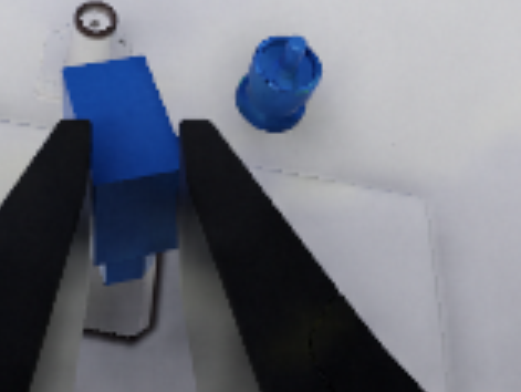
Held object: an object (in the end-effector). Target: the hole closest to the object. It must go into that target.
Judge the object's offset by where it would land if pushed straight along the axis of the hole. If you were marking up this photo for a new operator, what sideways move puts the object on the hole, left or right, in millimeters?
Right, 2.4 mm
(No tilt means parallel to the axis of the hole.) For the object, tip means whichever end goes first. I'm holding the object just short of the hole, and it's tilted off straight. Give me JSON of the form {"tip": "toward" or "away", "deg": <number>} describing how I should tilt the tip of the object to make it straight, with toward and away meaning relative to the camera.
{"tip": "away", "deg": 7.6}
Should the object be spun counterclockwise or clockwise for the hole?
Clockwise
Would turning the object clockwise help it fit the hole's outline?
Yes.
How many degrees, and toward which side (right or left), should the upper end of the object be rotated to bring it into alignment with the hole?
9.7° to the right
